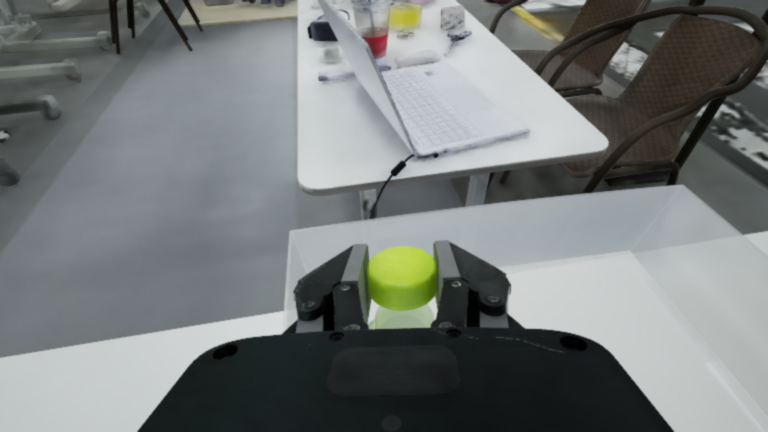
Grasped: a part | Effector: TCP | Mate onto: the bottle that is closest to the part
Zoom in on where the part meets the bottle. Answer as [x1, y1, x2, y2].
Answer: [330, 220, 480, 370]
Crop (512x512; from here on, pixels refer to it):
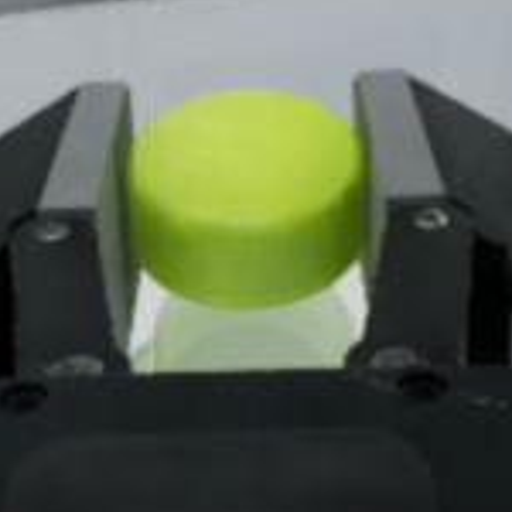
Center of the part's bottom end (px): (247, 227)
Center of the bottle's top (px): (255, 338)
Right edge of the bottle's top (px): (359, 342)
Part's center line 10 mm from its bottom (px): (244, 164)
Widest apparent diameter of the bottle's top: 204 px
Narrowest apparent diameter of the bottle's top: 181 px
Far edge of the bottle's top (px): (257, 251)
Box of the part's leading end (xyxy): [130, 158, 366, 309]
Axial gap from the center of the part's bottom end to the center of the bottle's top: 8 mm
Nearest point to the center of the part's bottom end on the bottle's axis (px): (256, 304)
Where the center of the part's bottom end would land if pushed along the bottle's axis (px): (247, 262)
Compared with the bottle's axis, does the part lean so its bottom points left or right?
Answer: Right
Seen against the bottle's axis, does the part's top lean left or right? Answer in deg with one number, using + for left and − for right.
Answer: 3.6
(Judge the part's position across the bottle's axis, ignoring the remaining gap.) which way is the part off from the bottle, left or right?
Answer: left
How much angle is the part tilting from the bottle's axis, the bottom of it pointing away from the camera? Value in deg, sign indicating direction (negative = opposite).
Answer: -15.1
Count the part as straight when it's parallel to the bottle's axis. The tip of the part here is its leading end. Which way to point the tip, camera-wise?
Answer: Away from the camera.
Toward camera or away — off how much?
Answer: 11 mm away from the camera.
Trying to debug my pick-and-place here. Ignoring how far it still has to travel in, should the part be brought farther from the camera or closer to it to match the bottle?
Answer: Closer
